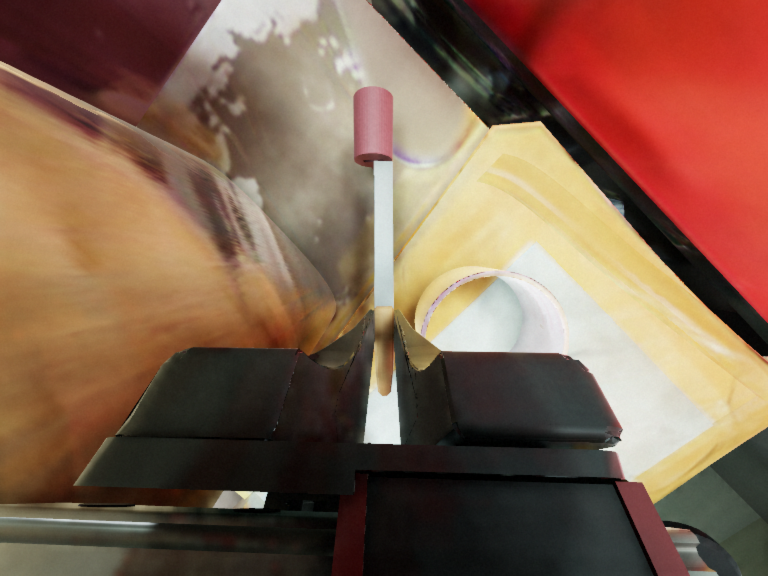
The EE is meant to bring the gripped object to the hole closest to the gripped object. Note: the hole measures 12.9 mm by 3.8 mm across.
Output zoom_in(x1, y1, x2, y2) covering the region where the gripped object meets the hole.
zoom_in(330, 130, 430, 230)
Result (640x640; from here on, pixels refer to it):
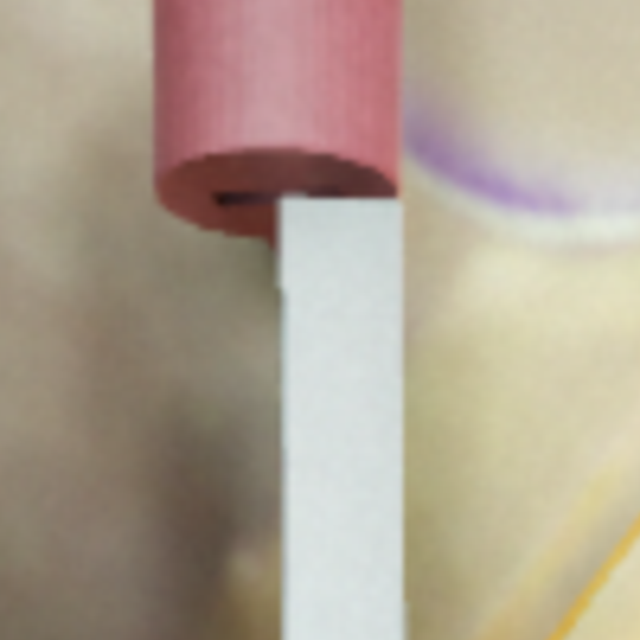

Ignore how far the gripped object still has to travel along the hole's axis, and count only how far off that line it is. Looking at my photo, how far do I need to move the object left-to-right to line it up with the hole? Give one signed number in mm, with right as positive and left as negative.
-6.2 mm

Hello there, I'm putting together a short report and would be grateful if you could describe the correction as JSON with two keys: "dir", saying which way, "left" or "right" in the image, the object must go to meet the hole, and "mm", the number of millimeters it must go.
{"dir": "left", "mm": 6.2}

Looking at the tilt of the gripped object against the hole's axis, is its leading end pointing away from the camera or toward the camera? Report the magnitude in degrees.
10° away

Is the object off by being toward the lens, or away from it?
Toward the lens, 5.0 mm.

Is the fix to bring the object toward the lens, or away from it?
Away from the lens, 5.0 mm.

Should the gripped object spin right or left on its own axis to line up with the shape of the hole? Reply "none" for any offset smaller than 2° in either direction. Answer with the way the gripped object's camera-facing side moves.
left

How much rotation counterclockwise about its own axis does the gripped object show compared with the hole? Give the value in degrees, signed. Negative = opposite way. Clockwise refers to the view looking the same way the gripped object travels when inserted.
-13

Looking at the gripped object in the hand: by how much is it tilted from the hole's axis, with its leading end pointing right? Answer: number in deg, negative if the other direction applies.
0

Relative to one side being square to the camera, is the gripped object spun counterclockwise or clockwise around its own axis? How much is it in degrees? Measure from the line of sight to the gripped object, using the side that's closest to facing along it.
4° clockwise
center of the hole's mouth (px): [277, 197]
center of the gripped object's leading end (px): [340, 203]
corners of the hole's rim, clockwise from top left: [209, 193], [337, 186], [344, 201], [218, 207]
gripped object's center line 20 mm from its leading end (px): [340, 408]
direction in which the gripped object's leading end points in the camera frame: [0.00, -1.00, 0.03]
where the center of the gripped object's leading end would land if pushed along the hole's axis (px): [340, 179]
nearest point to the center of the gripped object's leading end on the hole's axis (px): [277, 221]
